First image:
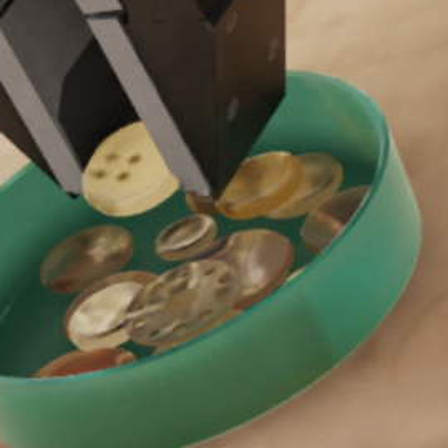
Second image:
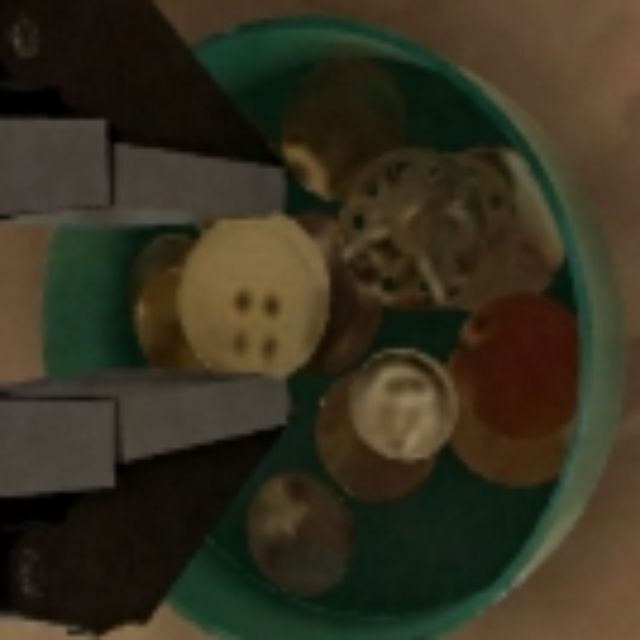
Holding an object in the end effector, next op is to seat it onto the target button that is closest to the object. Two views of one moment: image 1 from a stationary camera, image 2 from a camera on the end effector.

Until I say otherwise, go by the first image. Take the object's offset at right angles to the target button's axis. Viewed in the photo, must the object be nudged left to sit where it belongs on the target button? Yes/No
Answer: No

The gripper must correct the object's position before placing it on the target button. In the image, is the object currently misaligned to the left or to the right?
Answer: To the left

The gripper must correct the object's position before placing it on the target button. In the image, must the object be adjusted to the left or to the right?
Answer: To the right

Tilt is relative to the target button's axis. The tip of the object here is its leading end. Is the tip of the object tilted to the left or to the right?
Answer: The tip is tilted to the right.

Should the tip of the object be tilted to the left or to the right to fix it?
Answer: The tip should be tilted to the left.

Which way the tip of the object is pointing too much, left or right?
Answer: It points too much to the right.

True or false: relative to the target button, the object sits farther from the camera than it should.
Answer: False

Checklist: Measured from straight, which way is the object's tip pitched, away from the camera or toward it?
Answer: The tip is pitched 9° away from the camera.

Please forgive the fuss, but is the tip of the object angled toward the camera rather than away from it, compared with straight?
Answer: No
